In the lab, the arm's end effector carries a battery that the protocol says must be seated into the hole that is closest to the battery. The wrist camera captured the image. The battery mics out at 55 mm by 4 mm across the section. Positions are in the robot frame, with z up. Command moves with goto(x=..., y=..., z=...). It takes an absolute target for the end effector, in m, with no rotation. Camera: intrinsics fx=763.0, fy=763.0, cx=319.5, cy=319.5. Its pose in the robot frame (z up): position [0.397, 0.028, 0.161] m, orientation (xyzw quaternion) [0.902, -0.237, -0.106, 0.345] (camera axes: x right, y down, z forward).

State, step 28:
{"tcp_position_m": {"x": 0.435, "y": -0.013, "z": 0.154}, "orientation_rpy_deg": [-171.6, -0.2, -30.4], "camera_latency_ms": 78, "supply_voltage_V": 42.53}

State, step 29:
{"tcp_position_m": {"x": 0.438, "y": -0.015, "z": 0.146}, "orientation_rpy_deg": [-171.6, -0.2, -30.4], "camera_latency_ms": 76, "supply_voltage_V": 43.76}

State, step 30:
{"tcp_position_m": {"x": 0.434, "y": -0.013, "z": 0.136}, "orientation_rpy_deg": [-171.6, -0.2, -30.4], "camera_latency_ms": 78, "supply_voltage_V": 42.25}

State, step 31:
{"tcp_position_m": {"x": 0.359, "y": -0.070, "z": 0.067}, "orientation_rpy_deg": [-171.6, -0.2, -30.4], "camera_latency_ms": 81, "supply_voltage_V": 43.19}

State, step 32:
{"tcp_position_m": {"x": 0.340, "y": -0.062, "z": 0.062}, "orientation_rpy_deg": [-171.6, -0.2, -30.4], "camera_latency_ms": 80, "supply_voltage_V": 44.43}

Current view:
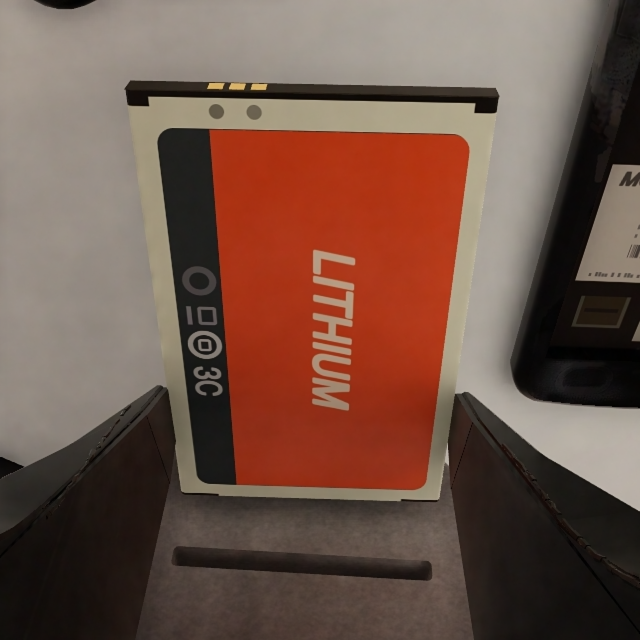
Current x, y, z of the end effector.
{"x": 0.340, "y": -0.062, "z": 0.062}
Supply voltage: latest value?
44.43 V
